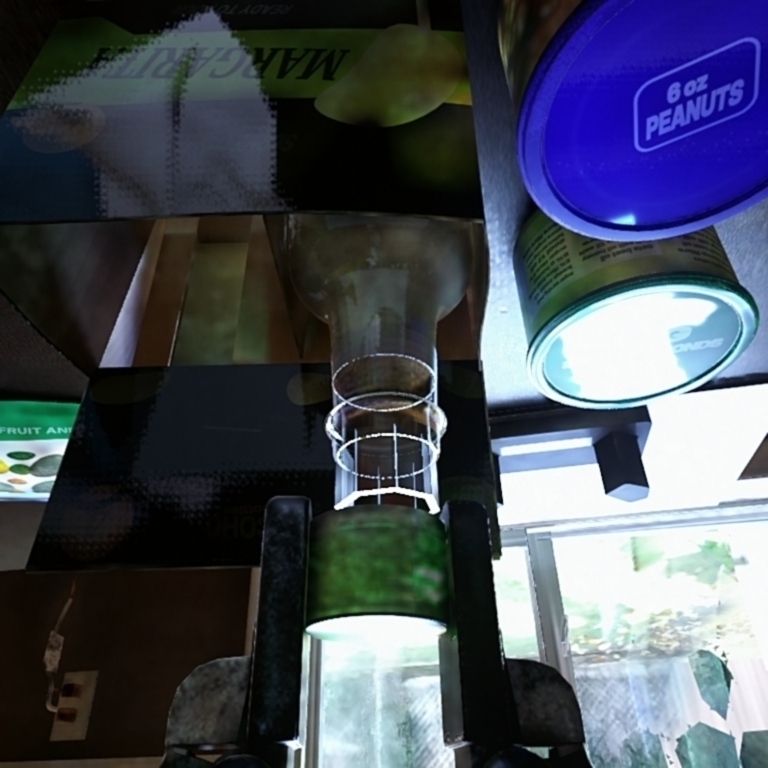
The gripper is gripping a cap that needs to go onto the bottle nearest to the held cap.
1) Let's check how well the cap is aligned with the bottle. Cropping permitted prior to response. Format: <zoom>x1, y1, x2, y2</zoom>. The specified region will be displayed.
<zoom>190, 420, 450, 680</zoom>
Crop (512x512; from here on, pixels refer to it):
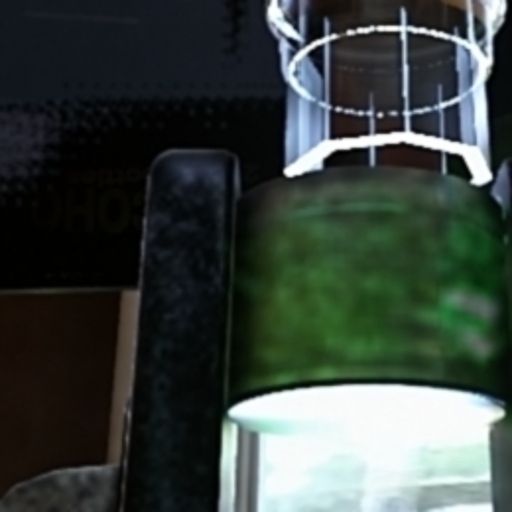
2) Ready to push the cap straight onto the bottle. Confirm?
Not yet. Move the cap 2.3 mm to the right and 4.7 mm away from the viewer. Then guide it straight on.
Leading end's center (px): [366, 215]
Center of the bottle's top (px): [389, 175]
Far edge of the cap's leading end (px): [368, 258]
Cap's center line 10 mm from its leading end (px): [367, 324]
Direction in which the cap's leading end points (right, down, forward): [-0.01, -0.84, 0.54]
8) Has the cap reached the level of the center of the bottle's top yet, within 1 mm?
No
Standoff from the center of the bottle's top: 5.8 mm
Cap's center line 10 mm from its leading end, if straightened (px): [368, 324]
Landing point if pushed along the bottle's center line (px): [365, 157]
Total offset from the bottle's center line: 5.3 mm
